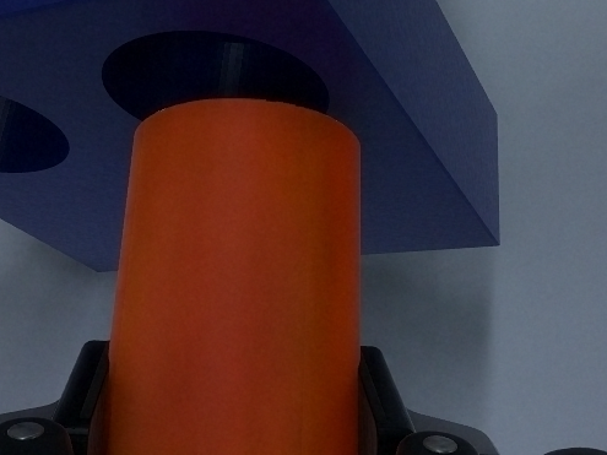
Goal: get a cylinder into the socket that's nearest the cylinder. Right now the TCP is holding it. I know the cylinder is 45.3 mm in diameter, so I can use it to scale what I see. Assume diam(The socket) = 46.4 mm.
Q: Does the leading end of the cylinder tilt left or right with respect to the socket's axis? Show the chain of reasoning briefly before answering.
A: Leading end at (247, 146)
50 mm back along its center line: (232, 405)
If it were straight, that would be at (216, 401)
The difference has a component of 16.9 px right
At about 5.66 px/mm, that's 16.9 / 5.66 = 3.0 mm
Its tail end leans asin(3.0 / 50) = 3° that way, so its leading end points left
Final answer: Left
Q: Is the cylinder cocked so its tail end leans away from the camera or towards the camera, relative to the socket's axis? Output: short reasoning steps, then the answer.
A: If it were straight, the cylinder would be seen about 65° from end-on
It's seen about 67° from end-on
Its tail end leans 67 - 65 = 2° away from the camera, so its leading end points towards the camera
Final answer: Away
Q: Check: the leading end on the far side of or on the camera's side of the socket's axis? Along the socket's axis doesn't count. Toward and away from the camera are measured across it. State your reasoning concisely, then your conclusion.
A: Leading end at (247, 146), socket at (215, 93)
Gap along the axis ≈ 9.7 mm
Pushed straight in, it lands at (253, 103)
Its miss has a component of 5.3 px away from the camera
Scale that way ≈ 2.31 px/mm
Offset = 5.3 / 2.31 = 2.3 mm
Final answer: Far side
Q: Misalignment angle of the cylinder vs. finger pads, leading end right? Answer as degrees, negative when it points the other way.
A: 1
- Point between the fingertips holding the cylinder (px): (231, 390)
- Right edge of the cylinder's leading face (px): (358, 154)
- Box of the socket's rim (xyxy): [102, 30, 329, 143]
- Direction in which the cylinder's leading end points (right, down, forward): [0.04, -0.90, 0.43]
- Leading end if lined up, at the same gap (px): (209, 135)
